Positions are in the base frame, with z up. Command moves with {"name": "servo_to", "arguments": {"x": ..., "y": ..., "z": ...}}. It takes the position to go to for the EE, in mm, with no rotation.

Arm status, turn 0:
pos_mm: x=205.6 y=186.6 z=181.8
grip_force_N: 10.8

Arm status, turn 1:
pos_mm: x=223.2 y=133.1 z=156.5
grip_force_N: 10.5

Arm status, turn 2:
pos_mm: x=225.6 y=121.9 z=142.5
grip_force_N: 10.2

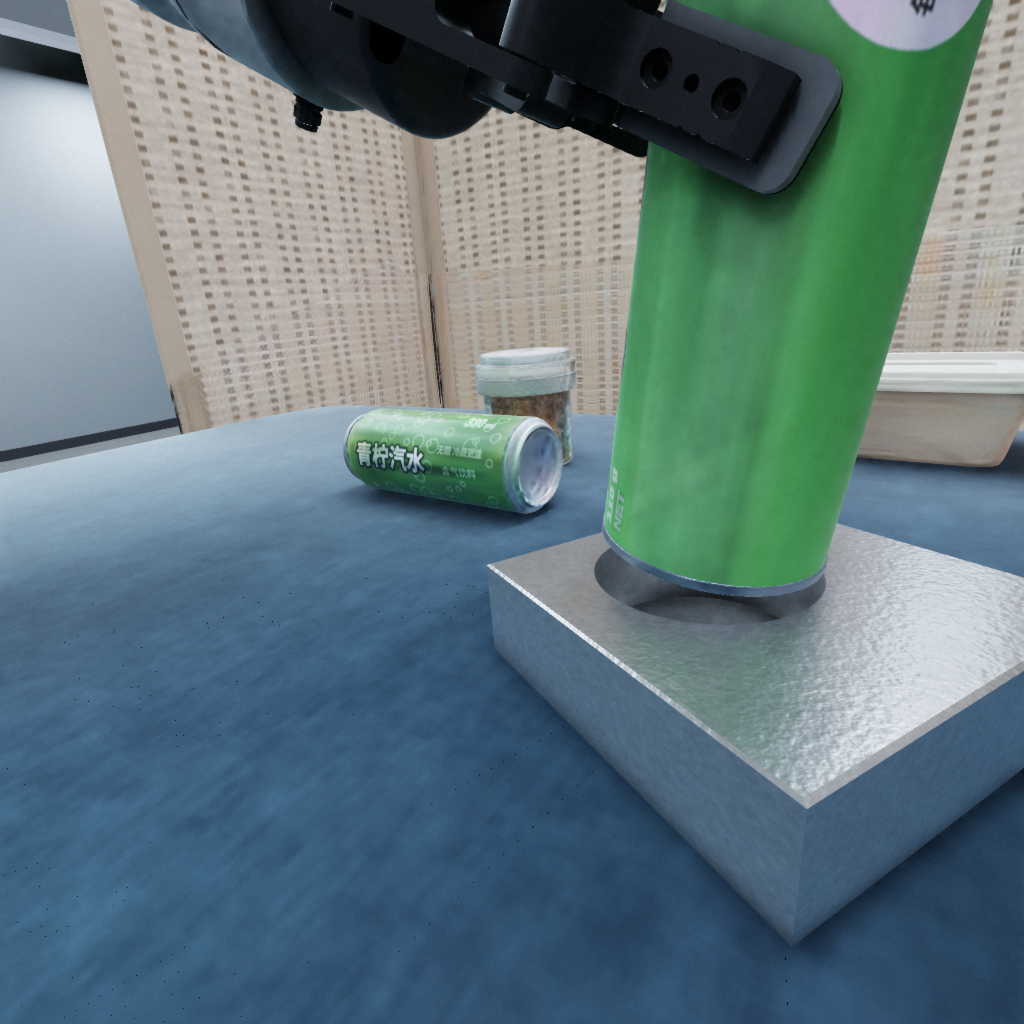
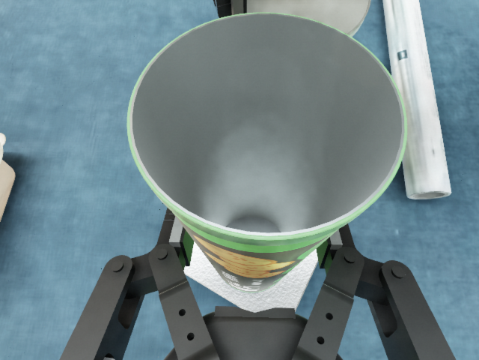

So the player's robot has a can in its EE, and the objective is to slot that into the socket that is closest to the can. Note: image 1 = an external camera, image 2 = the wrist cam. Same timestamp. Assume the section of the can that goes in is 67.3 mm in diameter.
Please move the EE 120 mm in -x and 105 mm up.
{"name": "servo_to", "arguments": {"x": 105.6, "y": 121.9, "z": 247.5}}
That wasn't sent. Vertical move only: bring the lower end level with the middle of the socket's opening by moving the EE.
{"name": "servo_to", "arguments": {"x": 225.6, "y": 121.9, "z": 133.3}}
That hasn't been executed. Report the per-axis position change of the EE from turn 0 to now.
x=20.0 y=-64.7 z=-39.3
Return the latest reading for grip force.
10.2 N
